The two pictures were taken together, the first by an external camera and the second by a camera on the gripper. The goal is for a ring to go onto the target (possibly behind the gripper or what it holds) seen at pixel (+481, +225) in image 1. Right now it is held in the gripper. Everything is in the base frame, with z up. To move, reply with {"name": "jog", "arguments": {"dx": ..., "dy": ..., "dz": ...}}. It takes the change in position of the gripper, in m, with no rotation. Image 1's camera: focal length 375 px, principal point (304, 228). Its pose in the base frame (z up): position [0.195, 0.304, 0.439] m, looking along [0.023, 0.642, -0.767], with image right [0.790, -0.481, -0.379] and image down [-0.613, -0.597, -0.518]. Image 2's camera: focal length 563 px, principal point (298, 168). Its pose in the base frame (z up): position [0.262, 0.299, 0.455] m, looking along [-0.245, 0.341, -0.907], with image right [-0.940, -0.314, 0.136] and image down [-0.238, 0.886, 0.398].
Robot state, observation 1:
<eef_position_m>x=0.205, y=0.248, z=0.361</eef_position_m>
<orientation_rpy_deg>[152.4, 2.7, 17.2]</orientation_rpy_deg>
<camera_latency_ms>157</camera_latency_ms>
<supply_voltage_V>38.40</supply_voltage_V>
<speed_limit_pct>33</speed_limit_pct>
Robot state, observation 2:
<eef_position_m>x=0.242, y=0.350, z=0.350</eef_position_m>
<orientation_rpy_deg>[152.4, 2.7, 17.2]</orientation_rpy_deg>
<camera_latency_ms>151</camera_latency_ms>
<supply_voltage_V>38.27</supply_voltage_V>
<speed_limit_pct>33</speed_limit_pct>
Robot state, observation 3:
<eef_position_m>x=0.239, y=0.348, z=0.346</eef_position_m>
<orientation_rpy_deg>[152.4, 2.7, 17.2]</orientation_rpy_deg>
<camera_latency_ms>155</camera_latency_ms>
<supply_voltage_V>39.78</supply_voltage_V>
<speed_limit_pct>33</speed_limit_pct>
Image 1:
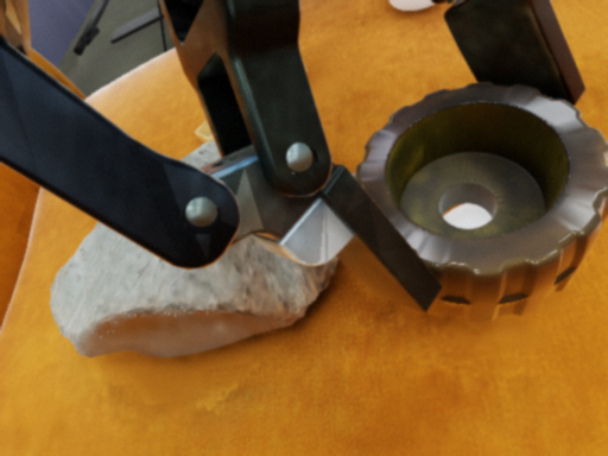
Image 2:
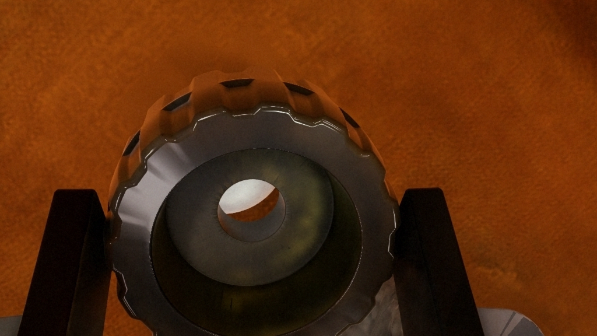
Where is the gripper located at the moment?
x=0.239, y=0.348, z=0.346
